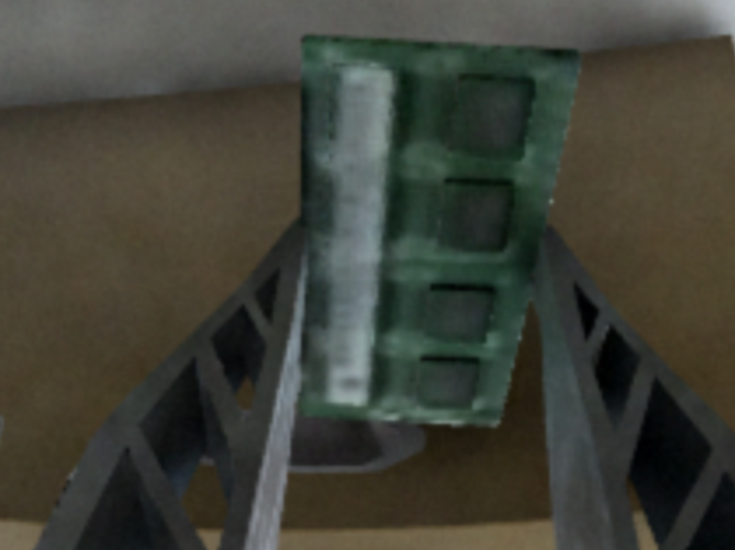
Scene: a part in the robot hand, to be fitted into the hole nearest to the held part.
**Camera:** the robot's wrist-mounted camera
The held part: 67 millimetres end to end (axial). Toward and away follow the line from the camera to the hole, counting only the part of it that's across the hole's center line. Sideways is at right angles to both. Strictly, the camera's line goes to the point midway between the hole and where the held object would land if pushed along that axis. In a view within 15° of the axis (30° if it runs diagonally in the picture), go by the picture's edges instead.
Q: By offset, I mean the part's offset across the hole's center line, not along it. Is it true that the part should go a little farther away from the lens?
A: Yes
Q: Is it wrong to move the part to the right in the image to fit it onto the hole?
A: Yes
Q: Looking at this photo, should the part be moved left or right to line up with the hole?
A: It should be moved left.
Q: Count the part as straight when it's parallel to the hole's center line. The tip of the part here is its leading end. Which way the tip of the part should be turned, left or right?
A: It should be turned to the right.
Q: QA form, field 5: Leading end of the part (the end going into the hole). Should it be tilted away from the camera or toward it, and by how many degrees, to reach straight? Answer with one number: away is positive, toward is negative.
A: 3.5°
